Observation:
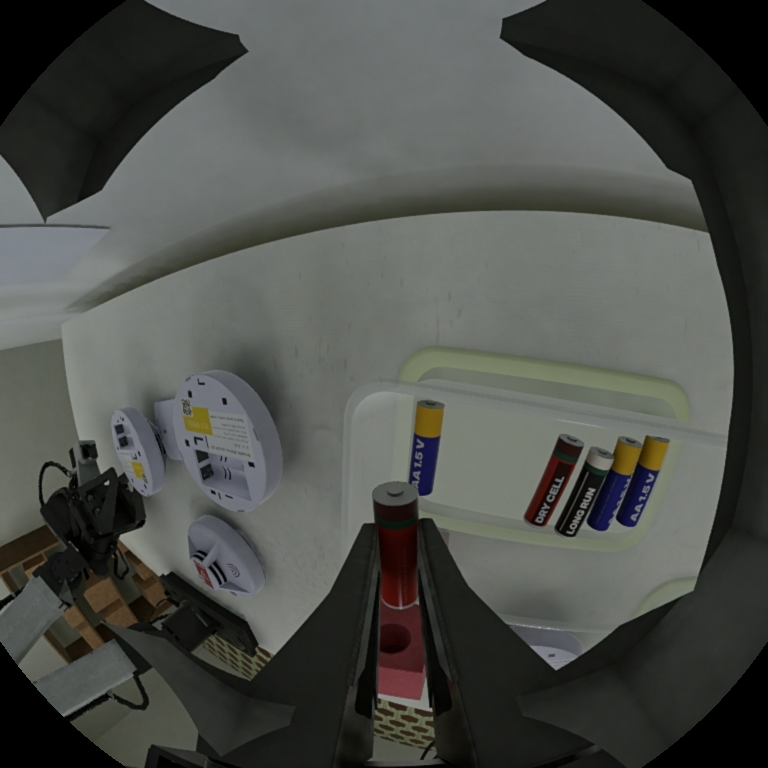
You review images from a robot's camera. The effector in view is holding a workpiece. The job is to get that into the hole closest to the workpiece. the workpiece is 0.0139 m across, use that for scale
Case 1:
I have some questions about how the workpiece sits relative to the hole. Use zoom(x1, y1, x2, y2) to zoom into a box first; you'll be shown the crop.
zoom(290, 460, 540, 710)
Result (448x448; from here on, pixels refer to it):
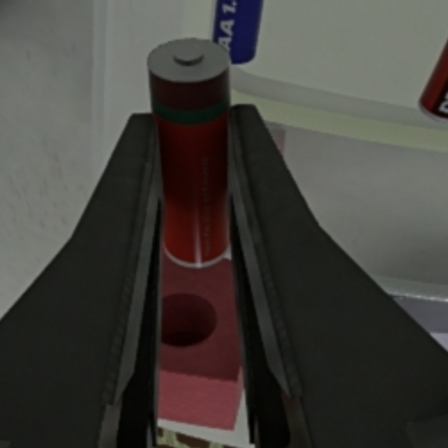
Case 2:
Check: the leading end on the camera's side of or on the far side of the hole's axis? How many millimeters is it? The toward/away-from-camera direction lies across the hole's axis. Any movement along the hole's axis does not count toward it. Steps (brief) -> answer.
Leading end at [197, 243], hole at [181, 319]
Gap along the axis ≈ 26.9 mm
Pushed straight in, it lands at [199, 309]
Its miss has a component of 8.5 px away from the camera
Scale that way ≈ 3.17 px/mm
Offset = 8.5 / 3.17 = 2.7 mm
=> 2.7 mm to the far side
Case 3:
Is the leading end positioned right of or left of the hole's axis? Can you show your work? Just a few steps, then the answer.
Leading end at [197, 243], hole at [181, 319]
Gap along the axis ≈ 26.9 mm
Pushed straight in, it lands at [199, 309]
Its miss has a component of 18.0 px right
Scale that way ≈ 4.22 px/mm
Offset = 18.0 / 4.22 = 4.3 mm
=> Right
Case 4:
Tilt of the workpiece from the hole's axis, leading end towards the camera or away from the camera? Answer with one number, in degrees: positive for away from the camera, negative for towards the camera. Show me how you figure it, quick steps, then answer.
If it were straight, the workpiece would be seen about 41° from end-on
It's seen about 39° from end-on
Its tail end leans 41 - 39 = 2° towards the camera, so its leading end points away from the camera
=> 2
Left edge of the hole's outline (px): [146, 320]
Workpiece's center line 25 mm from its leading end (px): [193, 162]
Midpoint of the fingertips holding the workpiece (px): [193, 127]
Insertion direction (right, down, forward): [0.05, 0.98, 0.20]
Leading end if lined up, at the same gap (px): [177, 253]
